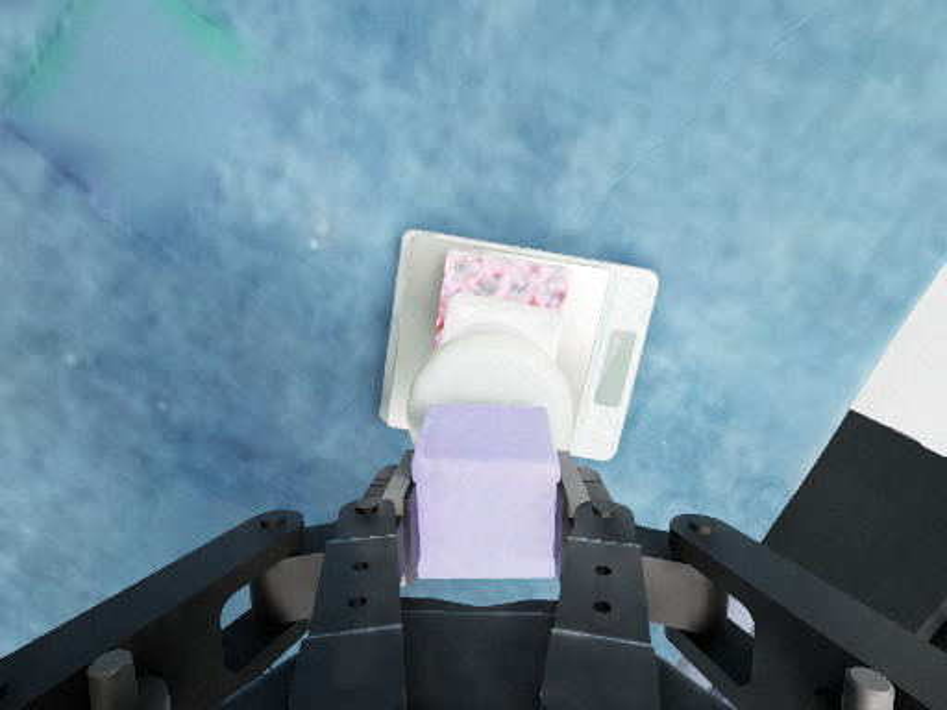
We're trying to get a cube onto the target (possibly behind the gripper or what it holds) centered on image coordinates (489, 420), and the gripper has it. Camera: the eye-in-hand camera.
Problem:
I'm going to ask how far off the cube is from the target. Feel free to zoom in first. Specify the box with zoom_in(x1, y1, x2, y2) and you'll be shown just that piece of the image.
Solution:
zoom_in(370, 320, 680, 630)
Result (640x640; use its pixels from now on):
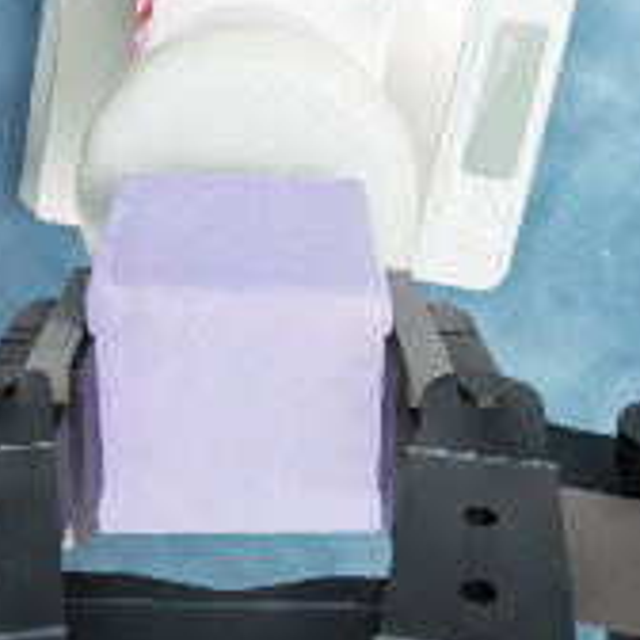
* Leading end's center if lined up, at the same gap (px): [245, 215]
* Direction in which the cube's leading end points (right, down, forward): [0.04, -0.34, 0.94]
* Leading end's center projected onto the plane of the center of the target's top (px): [243, 266]
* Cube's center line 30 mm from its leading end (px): [240, 395]
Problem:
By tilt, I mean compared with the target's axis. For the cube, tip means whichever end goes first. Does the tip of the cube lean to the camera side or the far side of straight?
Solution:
It leans to the camera side, by 6°.
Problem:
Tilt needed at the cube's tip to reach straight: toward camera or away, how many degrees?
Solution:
Away, 6°
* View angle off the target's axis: 21 deg
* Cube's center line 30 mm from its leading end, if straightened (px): [240, 373]
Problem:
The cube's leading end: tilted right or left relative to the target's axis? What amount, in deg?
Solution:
0 deg
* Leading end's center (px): [243, 275]
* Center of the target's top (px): [245, 207]
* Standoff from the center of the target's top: 3.1 mm
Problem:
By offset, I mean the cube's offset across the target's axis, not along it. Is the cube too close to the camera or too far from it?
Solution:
Too far
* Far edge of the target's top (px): [241, 351]
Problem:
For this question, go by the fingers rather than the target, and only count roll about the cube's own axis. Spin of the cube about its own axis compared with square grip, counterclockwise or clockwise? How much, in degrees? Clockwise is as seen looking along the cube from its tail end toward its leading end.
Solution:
Counterclockwise, 1 deg
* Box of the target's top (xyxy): [89, 55, 402, 350]
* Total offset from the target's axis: 9.9 mm
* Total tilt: 6 deg
